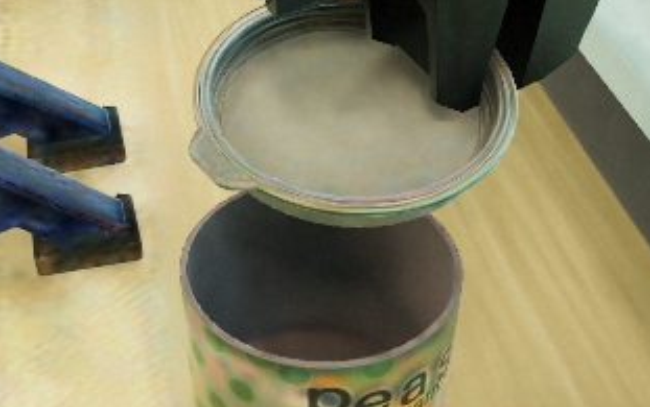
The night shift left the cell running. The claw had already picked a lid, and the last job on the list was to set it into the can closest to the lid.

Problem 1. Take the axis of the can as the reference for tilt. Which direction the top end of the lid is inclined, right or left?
It is inclined to the right.
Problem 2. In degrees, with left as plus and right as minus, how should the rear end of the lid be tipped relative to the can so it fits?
+2°
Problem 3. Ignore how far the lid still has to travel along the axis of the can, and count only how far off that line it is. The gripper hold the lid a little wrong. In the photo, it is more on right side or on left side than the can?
Right side
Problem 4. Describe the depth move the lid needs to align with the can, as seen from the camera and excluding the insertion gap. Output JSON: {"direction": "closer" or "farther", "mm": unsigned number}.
{"direction": "closer", "mm": 7.8}
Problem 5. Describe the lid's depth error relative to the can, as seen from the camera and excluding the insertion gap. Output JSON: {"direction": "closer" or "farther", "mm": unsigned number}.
{"direction": "farther", "mm": 7.8}
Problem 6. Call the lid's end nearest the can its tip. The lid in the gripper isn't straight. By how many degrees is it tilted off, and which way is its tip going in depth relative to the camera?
10°, tip away from the camera
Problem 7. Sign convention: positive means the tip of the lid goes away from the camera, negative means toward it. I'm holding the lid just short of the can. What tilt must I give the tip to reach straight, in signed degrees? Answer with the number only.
-10
